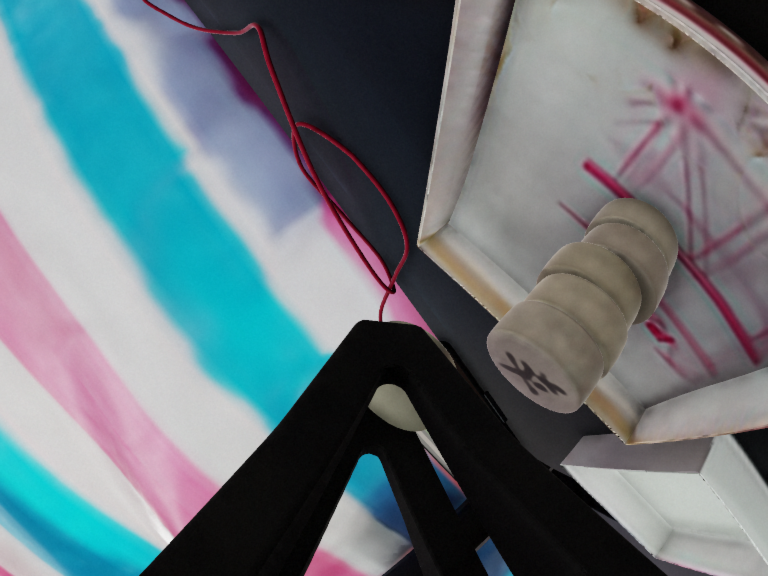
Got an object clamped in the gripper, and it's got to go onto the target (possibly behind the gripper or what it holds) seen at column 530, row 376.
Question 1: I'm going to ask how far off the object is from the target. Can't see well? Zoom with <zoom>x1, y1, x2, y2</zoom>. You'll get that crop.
<zoom>310, 90, 700, 480</zoom>
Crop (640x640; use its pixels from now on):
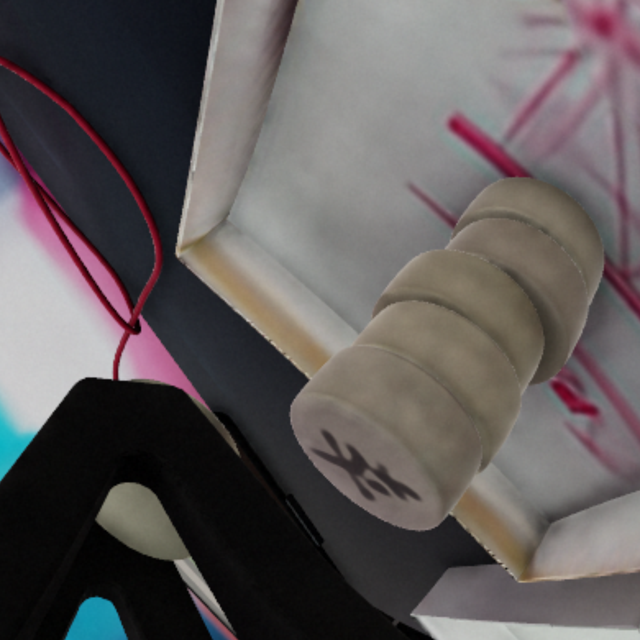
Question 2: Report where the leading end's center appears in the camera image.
x=170, y=452
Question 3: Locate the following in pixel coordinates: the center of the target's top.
x=361, y=469
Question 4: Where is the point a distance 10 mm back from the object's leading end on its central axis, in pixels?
x=131, y=490
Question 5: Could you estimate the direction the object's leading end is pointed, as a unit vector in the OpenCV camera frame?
[0.60, -0.42, 0.68]
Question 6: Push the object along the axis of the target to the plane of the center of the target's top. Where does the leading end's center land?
x=229, y=393
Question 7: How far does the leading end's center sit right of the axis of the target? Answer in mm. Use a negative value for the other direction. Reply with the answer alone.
-21.7
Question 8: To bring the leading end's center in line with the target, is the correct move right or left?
Right
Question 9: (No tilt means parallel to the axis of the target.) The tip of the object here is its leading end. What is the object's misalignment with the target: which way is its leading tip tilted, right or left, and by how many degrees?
Left, 4 degrees
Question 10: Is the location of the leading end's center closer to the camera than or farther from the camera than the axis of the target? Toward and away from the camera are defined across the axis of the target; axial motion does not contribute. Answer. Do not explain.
Farther
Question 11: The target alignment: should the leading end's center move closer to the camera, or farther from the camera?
Closer
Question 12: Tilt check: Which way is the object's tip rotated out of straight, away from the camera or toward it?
The tip is rotated 27° away from the camera.
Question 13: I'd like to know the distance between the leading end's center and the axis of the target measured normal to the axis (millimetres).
25.8 mm
